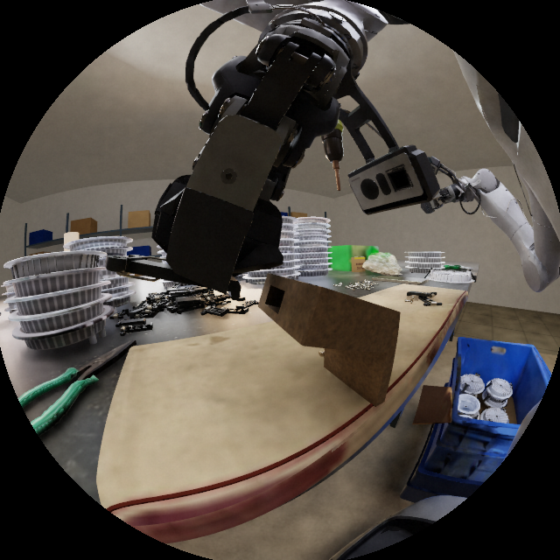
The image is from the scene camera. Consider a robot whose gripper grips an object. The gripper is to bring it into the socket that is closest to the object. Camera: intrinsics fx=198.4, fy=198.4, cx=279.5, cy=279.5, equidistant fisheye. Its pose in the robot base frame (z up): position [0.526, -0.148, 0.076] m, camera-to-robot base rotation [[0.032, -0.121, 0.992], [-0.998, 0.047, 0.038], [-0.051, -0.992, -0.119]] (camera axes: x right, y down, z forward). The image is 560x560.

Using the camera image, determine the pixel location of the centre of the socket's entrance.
(274, 298)

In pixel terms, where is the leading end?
(237, 288)

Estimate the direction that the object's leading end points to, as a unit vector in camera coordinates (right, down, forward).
[0.91, 0.18, 0.37]

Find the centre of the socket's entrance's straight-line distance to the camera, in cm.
8.2 cm

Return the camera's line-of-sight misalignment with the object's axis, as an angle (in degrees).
80

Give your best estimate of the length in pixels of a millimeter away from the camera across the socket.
0.9

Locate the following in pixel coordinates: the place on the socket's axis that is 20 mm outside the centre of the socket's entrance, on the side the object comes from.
(227, 285)

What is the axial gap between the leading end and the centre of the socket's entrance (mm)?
15.7

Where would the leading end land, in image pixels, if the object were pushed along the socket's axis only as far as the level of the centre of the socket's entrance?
(273, 297)

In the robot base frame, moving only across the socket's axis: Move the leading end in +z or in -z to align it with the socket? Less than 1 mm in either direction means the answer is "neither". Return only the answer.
neither

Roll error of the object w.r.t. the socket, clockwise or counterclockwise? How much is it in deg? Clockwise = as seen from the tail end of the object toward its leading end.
1° clockwise

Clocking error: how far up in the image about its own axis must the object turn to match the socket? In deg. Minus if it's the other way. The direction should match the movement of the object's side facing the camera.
+1

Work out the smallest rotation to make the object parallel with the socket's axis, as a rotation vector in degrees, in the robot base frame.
[5, 2, 1]

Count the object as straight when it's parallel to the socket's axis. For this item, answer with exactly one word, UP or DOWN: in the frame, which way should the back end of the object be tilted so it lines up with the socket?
UP

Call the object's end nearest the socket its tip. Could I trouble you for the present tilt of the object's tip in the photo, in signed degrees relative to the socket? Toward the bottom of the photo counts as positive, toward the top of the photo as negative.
-5°

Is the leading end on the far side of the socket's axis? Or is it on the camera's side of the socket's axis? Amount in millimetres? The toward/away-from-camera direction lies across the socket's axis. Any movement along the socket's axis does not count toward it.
0.2 mm to the far side

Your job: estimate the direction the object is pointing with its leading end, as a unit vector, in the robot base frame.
[0.37, -0.89, -0.27]

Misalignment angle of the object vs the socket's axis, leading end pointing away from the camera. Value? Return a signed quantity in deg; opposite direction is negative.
-1

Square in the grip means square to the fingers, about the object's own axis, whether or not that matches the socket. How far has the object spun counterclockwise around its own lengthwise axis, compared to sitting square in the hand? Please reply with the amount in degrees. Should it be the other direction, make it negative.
-1
